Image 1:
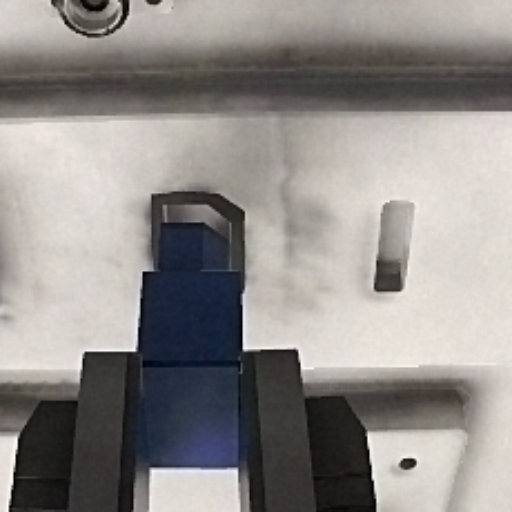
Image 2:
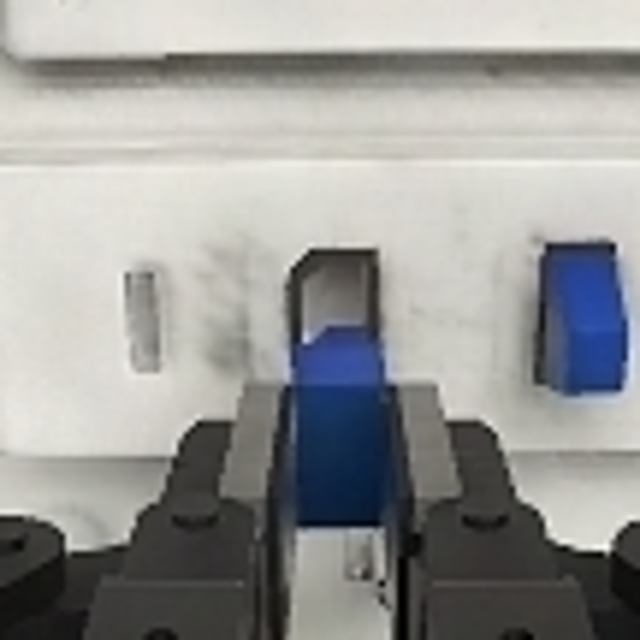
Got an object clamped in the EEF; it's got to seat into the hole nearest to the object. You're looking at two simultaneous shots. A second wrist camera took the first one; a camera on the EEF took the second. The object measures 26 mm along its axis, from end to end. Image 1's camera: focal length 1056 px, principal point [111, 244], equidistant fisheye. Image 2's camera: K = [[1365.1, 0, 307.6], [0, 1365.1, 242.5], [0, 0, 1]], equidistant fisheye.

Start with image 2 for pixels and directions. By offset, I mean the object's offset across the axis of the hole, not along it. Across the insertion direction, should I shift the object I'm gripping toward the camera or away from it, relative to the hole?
I should shift it toward the camera.
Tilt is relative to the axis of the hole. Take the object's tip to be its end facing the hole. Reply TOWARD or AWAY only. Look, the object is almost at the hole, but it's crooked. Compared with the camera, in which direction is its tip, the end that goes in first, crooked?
AWAY
